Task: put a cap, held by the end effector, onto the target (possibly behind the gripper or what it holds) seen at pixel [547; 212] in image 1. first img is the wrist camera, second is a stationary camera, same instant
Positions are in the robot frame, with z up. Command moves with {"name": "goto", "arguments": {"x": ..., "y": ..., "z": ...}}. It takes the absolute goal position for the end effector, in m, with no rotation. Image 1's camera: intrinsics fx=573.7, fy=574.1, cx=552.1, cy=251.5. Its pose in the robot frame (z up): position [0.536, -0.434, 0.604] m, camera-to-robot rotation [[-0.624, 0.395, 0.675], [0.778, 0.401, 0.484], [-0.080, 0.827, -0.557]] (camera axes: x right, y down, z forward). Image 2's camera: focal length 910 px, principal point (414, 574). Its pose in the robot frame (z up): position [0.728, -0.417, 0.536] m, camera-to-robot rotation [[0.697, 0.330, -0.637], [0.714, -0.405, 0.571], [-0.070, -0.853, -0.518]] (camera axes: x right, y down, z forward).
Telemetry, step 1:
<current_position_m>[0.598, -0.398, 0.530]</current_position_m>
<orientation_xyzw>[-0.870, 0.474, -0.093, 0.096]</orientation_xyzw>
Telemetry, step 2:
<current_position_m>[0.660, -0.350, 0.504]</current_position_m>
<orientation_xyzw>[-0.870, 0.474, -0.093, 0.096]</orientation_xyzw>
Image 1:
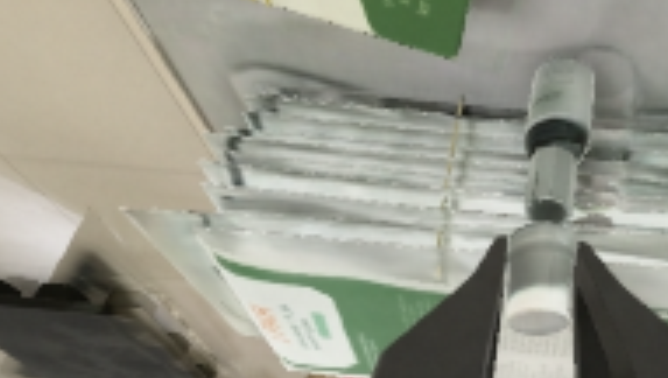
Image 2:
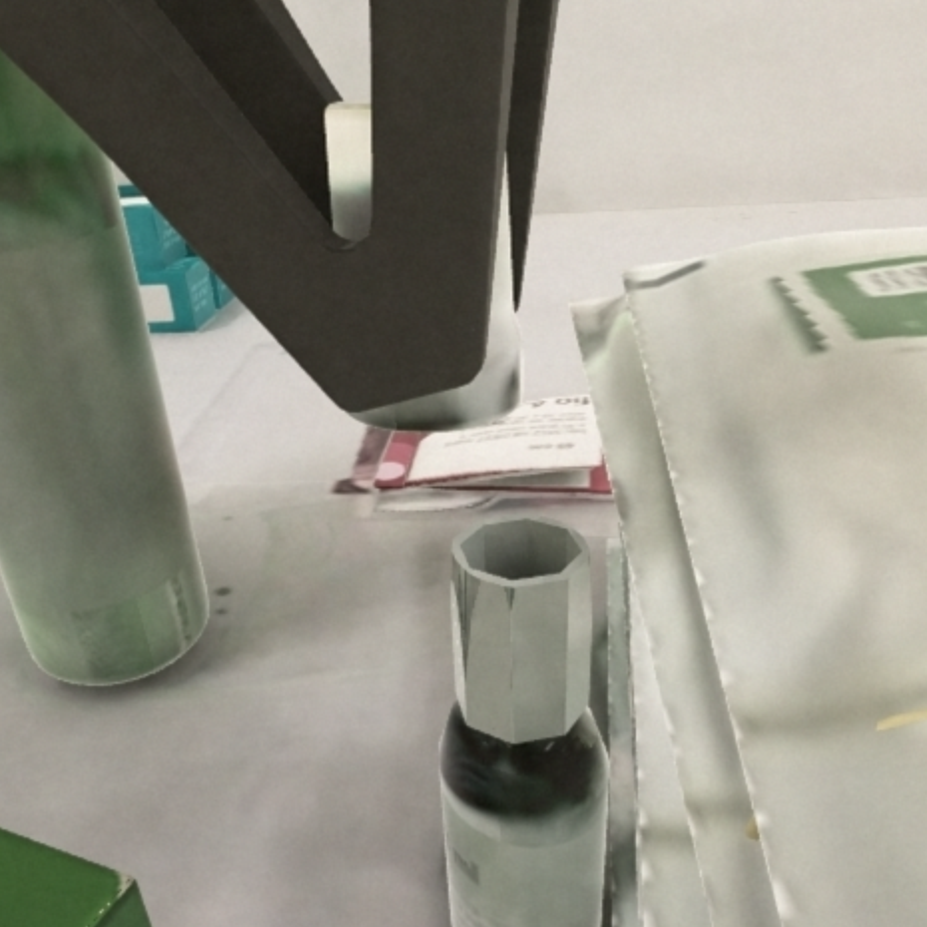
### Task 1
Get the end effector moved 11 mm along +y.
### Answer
{"name": "goto", "arguments": {"x": 0.660, "y": -0.339, "z": 0.504}}
